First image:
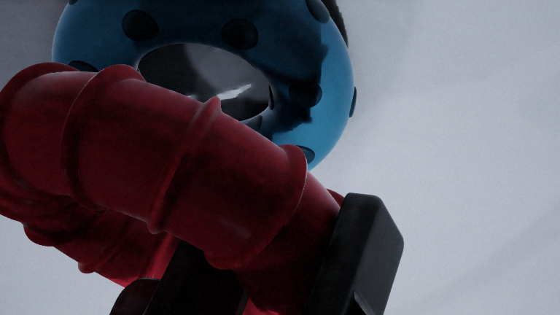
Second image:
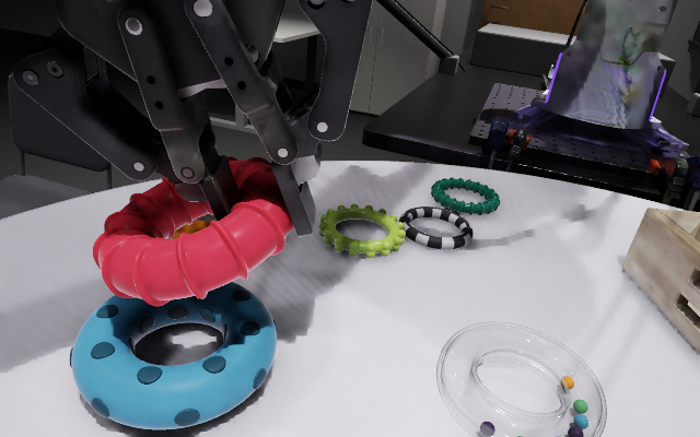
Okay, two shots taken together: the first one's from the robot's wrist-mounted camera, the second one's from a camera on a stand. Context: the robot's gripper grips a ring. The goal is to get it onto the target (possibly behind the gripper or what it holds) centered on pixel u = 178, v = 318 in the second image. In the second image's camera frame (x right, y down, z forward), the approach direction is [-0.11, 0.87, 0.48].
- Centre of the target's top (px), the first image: [196, 120]
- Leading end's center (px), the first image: [193, 170]
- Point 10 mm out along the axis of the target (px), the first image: [190, 143]
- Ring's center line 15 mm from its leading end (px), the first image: [167, 222]
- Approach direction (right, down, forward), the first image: [0.08, -0.75, 0.66]
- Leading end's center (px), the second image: [212, 246]
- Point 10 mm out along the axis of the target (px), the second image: [177, 302]
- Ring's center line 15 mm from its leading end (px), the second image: [199, 221]
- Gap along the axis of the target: 35.3 mm
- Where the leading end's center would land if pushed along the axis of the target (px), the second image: [213, 303]
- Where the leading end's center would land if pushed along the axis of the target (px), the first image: [215, 76]
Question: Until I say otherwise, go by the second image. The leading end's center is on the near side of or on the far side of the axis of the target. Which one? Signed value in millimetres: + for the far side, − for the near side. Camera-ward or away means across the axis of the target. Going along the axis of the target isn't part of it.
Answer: +9.4
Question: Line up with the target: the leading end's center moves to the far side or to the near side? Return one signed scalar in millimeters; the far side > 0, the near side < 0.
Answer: -9.4
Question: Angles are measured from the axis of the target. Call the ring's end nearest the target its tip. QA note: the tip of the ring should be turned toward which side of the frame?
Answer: Left
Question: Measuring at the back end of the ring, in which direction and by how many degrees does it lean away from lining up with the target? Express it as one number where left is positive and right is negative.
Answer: +20°
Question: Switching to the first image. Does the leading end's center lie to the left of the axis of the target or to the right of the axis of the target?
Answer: Right
